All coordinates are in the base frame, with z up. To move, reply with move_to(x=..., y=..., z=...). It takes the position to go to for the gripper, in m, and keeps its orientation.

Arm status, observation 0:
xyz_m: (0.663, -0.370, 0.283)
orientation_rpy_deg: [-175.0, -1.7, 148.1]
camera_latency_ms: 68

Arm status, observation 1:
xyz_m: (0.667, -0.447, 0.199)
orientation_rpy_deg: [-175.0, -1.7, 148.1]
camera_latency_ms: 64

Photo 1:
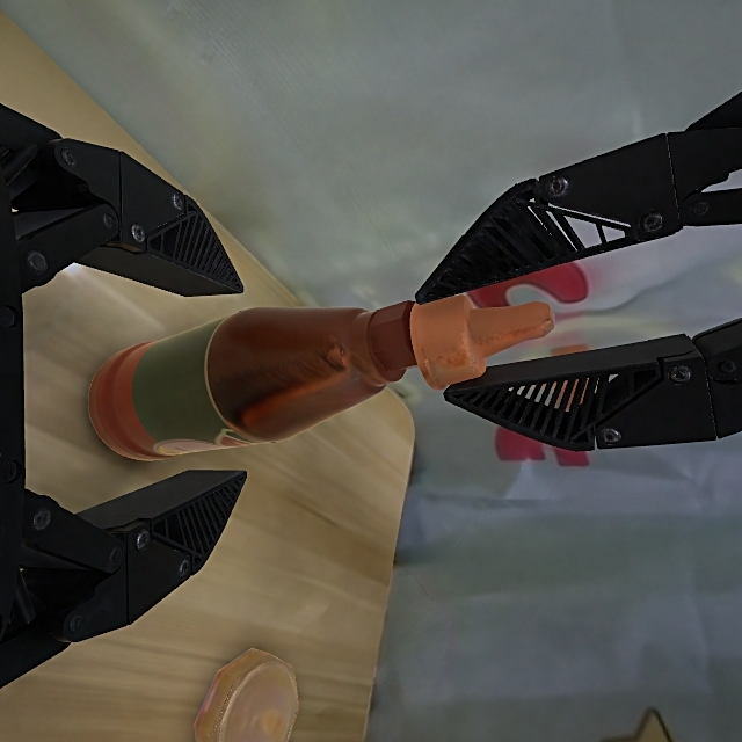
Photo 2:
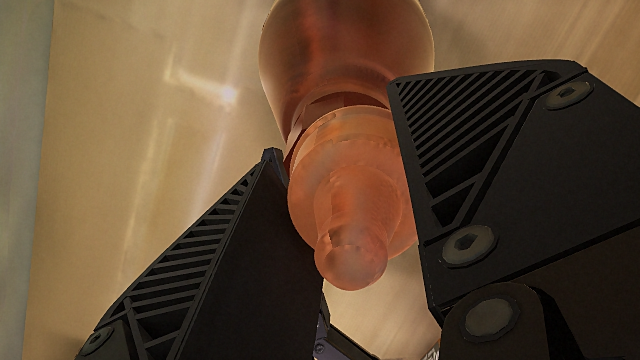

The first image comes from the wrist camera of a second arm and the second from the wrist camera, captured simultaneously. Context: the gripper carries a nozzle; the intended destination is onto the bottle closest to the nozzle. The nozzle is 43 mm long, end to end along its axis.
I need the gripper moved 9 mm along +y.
move_to(x=0.667, y=-0.438, z=0.199)

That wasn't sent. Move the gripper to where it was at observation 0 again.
move_to(x=0.663, y=-0.370, z=0.283)
